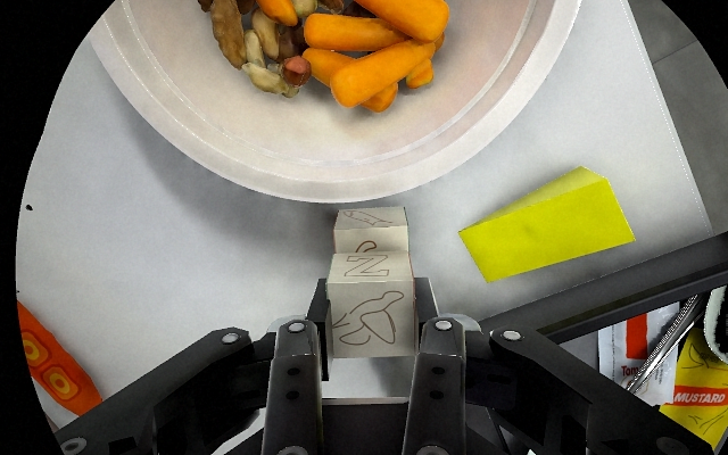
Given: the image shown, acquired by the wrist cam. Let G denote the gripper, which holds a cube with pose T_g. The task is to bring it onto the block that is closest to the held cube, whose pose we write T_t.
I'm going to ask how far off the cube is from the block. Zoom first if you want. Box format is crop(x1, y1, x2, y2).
crop(230, 170, 430, 370)
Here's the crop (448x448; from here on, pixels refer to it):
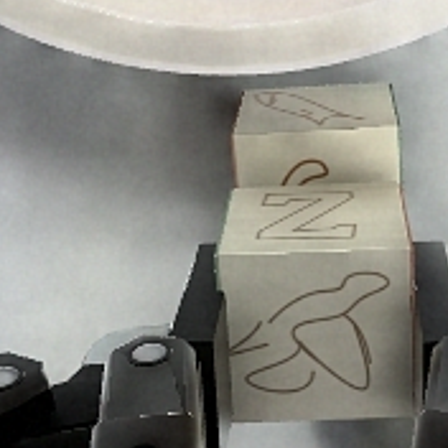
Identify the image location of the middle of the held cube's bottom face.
[319, 260]
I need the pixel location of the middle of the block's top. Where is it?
[320, 207]
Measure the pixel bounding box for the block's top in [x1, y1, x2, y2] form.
[228, 124, 407, 286]
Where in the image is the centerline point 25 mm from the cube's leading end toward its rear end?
[318, 324]
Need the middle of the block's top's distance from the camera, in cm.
19.8 cm
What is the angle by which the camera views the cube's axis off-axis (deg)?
24.3°
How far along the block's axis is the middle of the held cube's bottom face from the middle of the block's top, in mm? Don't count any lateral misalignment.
2.7 mm
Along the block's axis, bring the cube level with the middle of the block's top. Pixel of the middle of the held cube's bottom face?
[319, 254]
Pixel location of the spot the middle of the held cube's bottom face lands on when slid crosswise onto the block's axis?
[320, 213]
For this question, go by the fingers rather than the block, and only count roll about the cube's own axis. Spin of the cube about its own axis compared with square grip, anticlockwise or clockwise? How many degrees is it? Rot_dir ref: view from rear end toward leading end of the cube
Anticlockwise, 1.4°
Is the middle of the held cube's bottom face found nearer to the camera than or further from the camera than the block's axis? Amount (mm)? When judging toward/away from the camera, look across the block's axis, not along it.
Further, 9.2 mm
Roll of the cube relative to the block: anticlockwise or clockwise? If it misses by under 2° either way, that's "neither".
neither
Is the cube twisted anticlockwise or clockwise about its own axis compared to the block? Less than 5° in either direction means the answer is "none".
none
